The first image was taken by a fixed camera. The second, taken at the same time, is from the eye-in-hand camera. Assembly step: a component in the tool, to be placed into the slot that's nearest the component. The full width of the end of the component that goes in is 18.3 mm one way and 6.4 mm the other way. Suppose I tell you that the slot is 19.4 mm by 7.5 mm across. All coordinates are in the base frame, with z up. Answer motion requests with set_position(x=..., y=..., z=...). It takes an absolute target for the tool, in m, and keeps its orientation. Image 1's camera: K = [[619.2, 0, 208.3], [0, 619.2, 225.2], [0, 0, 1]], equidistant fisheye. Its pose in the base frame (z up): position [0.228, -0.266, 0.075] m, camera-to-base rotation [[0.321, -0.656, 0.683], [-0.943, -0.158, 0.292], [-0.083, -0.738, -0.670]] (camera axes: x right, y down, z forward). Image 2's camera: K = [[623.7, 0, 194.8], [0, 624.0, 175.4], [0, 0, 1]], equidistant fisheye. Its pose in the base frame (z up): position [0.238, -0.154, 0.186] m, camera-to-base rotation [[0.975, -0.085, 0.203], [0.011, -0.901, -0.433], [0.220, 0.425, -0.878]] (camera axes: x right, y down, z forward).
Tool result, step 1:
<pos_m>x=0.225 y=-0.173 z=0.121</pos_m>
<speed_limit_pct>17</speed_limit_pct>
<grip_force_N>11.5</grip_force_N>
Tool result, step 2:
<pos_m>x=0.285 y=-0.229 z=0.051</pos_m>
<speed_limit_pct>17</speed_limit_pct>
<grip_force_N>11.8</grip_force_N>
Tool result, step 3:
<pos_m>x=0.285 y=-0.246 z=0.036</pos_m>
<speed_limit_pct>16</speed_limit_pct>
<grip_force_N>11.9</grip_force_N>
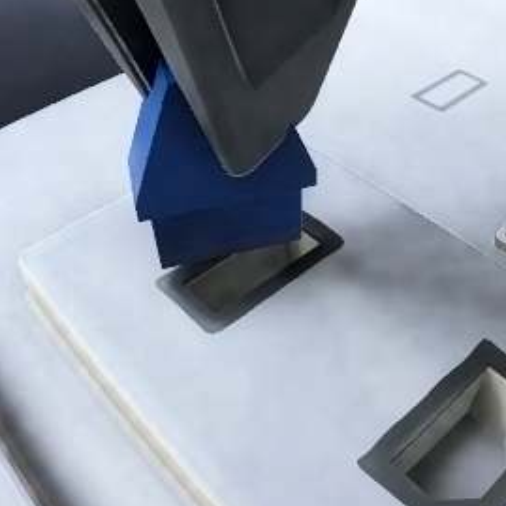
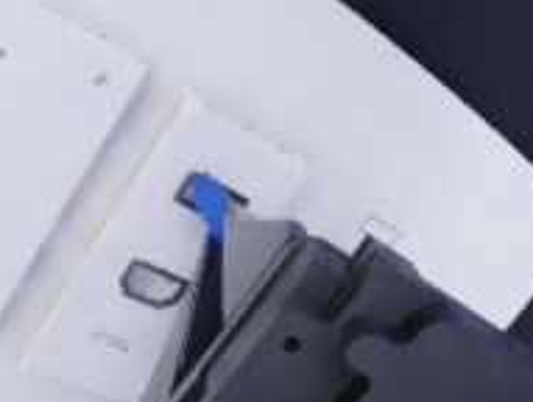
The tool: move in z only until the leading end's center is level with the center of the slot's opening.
set_position(x=0.285, y=-0.246, z=0.031)
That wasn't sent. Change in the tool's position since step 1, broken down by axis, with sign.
x=0.060 y=-0.073 z=-0.085
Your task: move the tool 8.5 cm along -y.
set_position(x=0.285, y=-0.331, z=0.036)
